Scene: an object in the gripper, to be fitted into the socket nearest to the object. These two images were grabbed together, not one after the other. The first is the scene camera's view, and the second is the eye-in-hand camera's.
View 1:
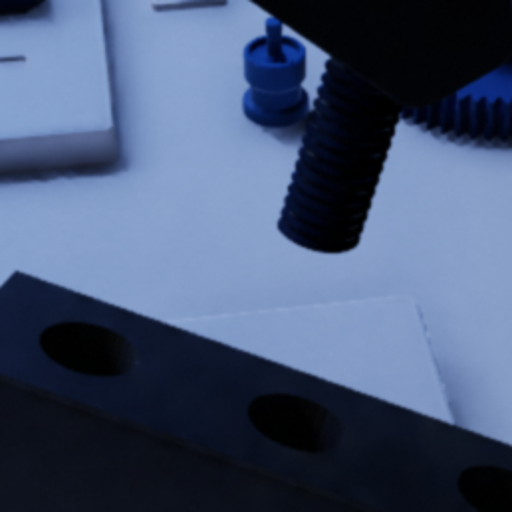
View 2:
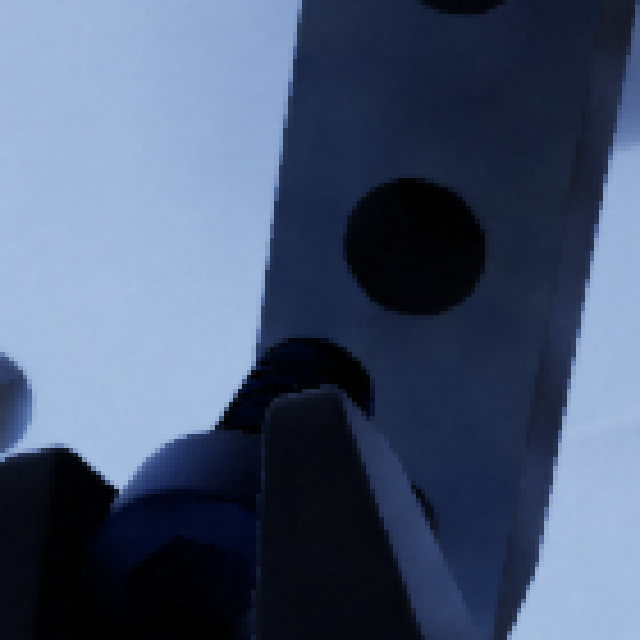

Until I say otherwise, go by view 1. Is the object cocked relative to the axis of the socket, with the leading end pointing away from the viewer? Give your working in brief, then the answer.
Leading end at [318, 233]
10 mm back along its center line: [346, 141]
If it were straight, that would be at [348, 139]
The difference has a component of 1.7 px toward the viewer
At about 3.73 px/mm, that's 1.7 / 3.73 = 0.5 mm
Its back end leans asin(0.5 / 10) = 3° that way, so its leading end points away from the viewer
Final answer: yes

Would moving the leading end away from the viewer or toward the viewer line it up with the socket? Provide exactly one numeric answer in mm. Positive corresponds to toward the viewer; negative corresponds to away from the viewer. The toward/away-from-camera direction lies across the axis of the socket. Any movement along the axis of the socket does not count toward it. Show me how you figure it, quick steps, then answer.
View 1: leading end at [318, 233], socket at [296, 422]
View 2: leading end at [312, 394], socket at [414, 248]
Let g be the gap along the axis, d the offset away from view 1's camera, and s the offset to the right in view 1
s ≈ -3.8 mm
In view 1 it looks 17.7 mm out along the axis: 0.86 g + 0.51 d + 0.01 s = 17.7
In view 2 it looks 0.1 mm across the axis (right is positive): -0.88 d - 0.47 s = 0.1
Solving: g = 19.5 mm, d = 1.9 mm
Final answer: 1.9

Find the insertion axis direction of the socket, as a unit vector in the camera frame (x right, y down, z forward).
[-0.29, 0.86, 0.41]

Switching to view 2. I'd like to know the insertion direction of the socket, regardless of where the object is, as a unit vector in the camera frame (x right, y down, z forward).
[0.24, -0.28, 0.93]

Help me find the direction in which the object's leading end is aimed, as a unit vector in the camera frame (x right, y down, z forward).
[0.20, -0.30, 0.93]

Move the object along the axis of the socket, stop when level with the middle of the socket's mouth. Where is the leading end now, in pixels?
[382, 294]

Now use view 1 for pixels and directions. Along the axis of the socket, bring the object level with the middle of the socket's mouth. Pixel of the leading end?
[263, 401]

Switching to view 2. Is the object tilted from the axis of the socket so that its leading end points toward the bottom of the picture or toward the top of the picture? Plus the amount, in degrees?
1 deg up
